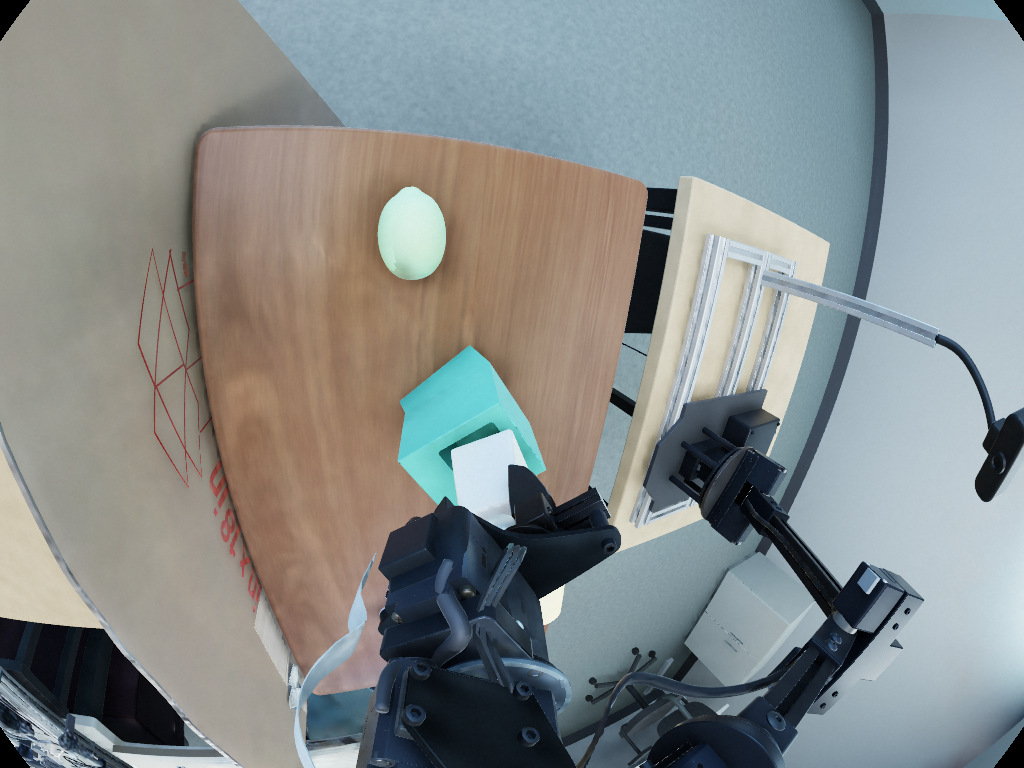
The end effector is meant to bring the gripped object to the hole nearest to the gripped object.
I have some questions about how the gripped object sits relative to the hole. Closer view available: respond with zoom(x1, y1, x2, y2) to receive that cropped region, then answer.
zoom(400, 380, 570, 550)
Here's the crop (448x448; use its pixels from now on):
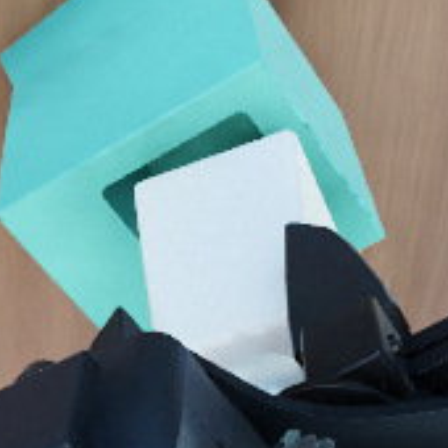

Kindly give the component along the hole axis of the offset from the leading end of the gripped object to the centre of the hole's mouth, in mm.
6.2 mm

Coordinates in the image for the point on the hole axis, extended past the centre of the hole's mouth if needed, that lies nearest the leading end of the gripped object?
(215, 222)

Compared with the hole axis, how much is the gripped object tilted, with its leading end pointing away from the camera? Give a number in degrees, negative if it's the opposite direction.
1

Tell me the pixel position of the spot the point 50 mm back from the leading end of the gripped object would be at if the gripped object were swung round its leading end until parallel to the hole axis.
(269, 373)

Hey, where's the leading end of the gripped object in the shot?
(240, 216)

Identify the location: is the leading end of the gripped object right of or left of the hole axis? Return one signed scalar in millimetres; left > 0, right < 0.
-5.6

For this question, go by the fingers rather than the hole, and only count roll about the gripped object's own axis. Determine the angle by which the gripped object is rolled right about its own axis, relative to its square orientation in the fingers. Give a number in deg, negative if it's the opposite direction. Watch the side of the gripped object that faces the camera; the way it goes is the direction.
9

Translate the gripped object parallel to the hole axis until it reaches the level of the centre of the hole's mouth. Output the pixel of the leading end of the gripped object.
(237, 200)

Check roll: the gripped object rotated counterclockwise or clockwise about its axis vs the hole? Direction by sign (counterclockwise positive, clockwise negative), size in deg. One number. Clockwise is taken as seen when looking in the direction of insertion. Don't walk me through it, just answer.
-10

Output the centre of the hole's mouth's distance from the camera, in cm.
25.0 cm

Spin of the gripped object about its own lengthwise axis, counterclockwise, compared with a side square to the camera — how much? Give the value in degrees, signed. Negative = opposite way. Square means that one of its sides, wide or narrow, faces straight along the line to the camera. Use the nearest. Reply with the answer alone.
16

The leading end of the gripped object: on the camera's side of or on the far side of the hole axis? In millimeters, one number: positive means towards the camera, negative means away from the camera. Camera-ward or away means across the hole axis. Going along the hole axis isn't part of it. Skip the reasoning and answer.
0.7

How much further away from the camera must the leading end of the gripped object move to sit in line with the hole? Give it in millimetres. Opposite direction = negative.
0.7

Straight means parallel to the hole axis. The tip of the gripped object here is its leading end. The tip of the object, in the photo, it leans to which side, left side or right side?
right

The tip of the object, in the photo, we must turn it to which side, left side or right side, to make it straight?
left

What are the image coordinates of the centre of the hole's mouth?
(213, 206)
